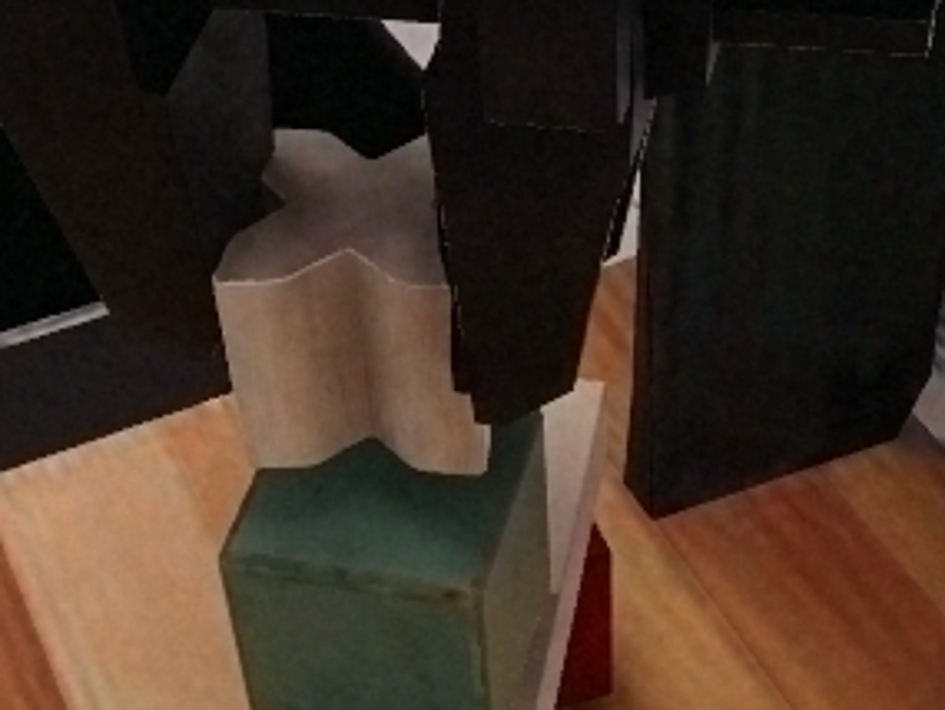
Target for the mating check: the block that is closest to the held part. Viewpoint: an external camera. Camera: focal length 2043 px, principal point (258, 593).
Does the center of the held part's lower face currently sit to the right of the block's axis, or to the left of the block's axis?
Right
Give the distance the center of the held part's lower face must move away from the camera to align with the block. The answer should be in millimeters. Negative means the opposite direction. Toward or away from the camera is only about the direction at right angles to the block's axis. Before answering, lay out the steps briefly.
Leading end at (383, 391), block at (382, 477)
Gap along the axis ≈ 9.8 mm
Pushed straight on, it lands at (391, 458)
Its miss has a component of 17.8 px further from the camera
Scale that way ≈ 6.48 px/mm
Offset = 17.8 / 6.48 = 2.7 mm
Answer: -2.7
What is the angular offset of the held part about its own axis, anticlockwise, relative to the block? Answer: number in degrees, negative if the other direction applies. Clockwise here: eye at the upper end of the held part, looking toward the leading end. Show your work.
Across its leading end, its midline runs from (269, 387) to (500, 395)
Matched to the block, that would run from (273, 378) to (498, 405)
So it's rolled about 7° anticlockwise
Answer: 7
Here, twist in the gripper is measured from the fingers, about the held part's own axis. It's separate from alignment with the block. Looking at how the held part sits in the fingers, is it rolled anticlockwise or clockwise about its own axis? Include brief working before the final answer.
Across its leading end, its midline runs from (269, 387) to (500, 395)
Square in the fingers, that would run from (273, 378) to (497, 405)
So it's rolled about 7° anticlockwise
Answer: Anticlockwise
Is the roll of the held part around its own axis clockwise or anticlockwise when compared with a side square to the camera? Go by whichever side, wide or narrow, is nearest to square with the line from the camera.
Clockwise
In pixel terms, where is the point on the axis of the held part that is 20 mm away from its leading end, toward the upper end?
(365, 239)
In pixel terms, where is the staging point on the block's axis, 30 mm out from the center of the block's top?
(355, 257)
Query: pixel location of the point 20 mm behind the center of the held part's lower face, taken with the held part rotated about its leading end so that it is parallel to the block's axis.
(366, 239)
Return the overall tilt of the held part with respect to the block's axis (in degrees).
0 deg
